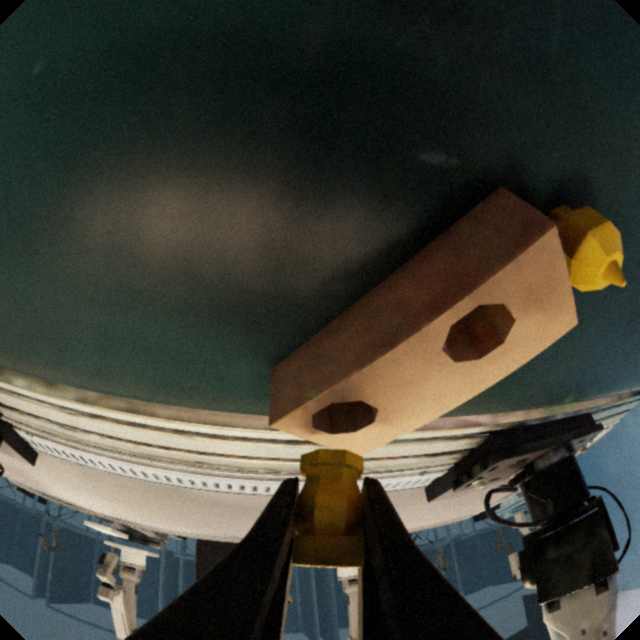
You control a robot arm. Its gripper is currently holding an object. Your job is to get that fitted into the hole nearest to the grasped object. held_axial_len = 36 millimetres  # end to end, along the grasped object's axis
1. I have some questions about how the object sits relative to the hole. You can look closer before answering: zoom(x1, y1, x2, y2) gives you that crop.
zoom(210, 350, 440, 580)
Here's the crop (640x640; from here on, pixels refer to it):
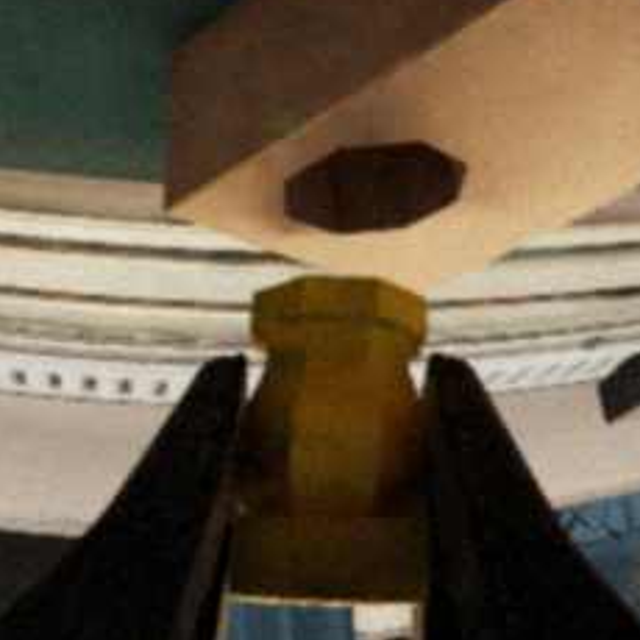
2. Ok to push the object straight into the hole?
Not yet. Swing the object's back end 7° right, pivoting on its leading end. Shift the object 6.0 mm right and 4.5 mm closer to the camera. Then slide it straight in.
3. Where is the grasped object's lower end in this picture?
(339, 307)
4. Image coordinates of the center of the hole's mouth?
(374, 192)
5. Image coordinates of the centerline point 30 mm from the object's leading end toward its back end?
(329, 553)
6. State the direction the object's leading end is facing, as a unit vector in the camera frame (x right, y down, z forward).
[0.05, -0.67, 0.74]
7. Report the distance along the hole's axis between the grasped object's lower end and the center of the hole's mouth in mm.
12.9 mm
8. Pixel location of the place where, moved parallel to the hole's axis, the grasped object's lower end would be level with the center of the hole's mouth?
(329, 214)
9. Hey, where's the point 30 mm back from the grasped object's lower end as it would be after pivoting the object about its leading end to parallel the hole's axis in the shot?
(366, 551)
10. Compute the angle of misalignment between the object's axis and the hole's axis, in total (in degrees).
7°
